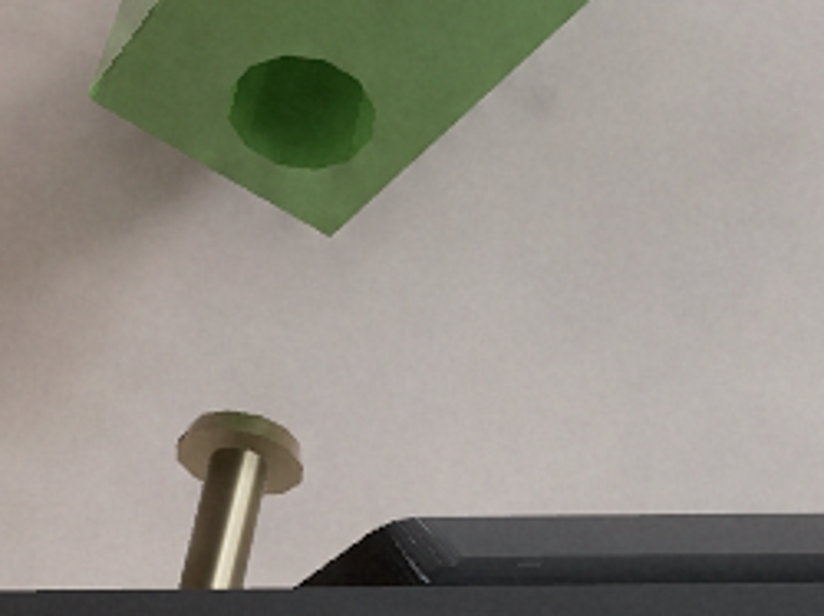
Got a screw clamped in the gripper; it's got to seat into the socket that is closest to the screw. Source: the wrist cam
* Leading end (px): x=246, y=431
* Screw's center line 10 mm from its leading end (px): x=221, y=542
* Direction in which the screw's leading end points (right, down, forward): [0.22, -0.84, 0.50]
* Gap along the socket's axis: 31.5 mm
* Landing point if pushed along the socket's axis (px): x=307, y=156

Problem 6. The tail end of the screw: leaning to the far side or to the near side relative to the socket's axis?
Far side

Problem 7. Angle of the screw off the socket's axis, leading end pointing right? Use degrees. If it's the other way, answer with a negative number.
0

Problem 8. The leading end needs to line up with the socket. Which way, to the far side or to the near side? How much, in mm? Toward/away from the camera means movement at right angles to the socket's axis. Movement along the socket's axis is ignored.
Near side, 4.8 mm

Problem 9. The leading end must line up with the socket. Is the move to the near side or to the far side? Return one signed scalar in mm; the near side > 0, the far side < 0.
4.8
